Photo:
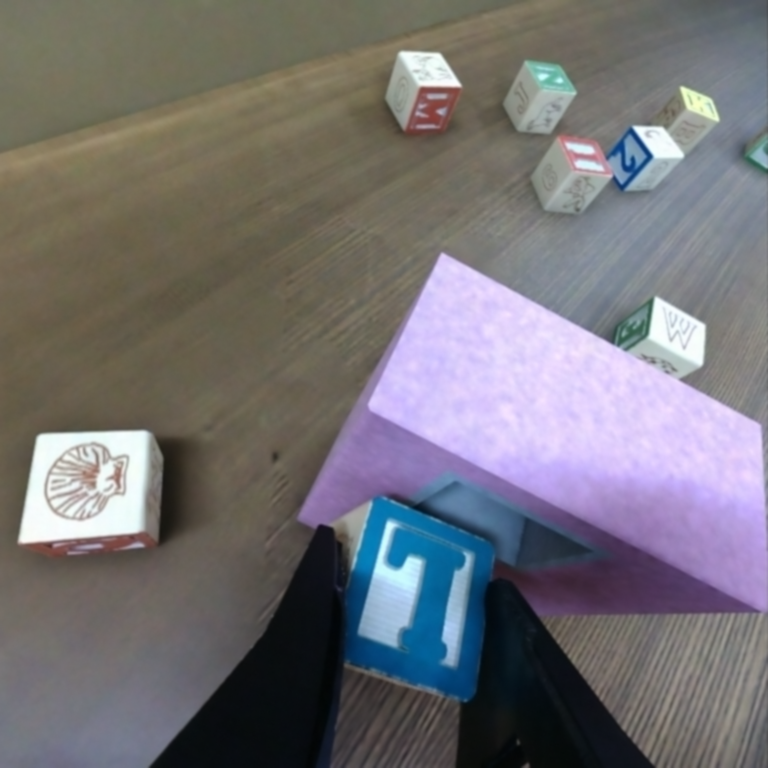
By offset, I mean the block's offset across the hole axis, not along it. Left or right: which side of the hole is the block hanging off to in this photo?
left

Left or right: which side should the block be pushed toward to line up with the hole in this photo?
right

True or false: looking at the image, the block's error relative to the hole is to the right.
False

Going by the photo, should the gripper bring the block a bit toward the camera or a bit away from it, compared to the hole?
A bit toward the camera, 7 mm.

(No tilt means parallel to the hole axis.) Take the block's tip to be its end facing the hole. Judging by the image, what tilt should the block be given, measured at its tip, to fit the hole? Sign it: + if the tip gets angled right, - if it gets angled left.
7°

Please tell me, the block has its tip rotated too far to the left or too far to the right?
Too far to the left.
